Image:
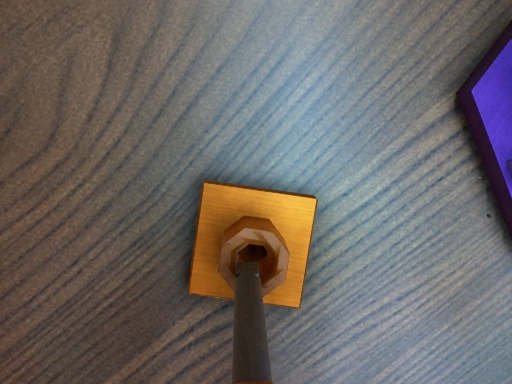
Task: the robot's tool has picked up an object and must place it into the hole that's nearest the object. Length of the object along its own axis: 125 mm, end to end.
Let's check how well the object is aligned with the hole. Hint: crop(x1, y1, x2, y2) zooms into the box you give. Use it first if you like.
crop(200, 190, 310, 300)
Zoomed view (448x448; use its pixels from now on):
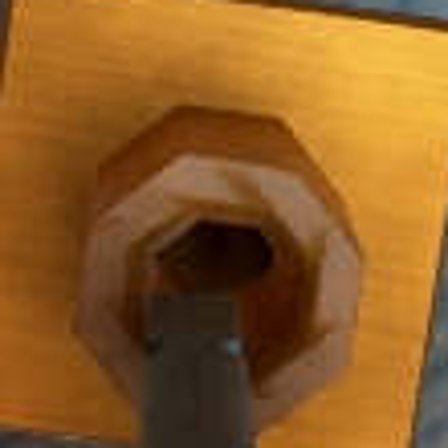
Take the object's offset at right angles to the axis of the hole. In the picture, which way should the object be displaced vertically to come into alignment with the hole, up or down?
Up
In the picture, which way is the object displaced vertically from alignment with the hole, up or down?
Down
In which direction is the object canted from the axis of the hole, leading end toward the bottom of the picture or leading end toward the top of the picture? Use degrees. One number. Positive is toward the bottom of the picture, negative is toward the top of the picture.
-4
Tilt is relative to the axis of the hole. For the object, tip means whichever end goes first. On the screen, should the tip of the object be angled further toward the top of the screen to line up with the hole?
No
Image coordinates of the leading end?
(192, 323)
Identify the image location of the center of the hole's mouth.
(219, 297)
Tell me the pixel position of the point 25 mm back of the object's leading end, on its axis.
(196, 426)
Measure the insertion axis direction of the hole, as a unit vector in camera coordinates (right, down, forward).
[-0.03, -0.12, 0.99]
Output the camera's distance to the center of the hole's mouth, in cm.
20.0 cm
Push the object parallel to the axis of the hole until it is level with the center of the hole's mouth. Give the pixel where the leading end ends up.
(192, 320)
